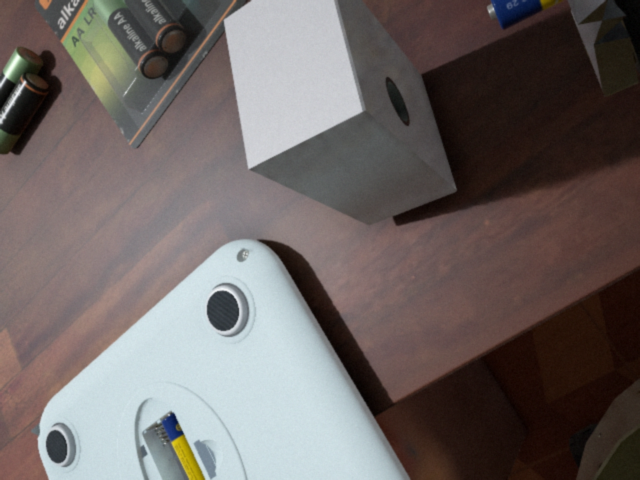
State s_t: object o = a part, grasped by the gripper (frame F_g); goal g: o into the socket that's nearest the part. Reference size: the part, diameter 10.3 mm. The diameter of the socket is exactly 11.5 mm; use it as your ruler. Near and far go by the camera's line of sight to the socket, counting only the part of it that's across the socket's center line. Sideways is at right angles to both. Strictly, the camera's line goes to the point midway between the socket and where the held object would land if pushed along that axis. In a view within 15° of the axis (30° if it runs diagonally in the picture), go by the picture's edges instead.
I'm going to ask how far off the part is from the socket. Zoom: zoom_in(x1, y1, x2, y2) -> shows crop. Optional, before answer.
zoom_in(330, 0, 540, 210)
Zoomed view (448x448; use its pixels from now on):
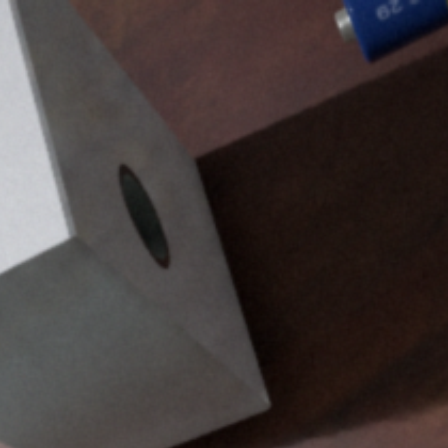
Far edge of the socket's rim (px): (153, 211)
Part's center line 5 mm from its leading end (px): (382, 7)
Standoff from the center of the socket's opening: 0.028 m
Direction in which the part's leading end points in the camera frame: [-0.84, 0.32, 0.43]
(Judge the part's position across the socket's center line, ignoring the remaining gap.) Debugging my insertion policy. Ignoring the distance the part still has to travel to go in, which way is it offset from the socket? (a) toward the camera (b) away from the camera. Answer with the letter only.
b
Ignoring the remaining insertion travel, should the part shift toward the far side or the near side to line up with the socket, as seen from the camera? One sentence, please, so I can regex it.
It should shift toward the near side.
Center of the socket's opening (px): (145, 216)
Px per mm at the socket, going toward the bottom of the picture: 8.1
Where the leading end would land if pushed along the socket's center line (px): (122, 145)
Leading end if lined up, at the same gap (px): (368, 105)
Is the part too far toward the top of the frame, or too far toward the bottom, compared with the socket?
Too far toward the top
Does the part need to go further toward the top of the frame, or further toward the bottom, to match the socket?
Further toward the bottom
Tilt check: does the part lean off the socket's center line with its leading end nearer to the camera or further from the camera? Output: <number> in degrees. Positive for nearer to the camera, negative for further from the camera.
+0.9
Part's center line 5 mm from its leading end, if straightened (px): (382, 6)
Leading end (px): (339, 29)
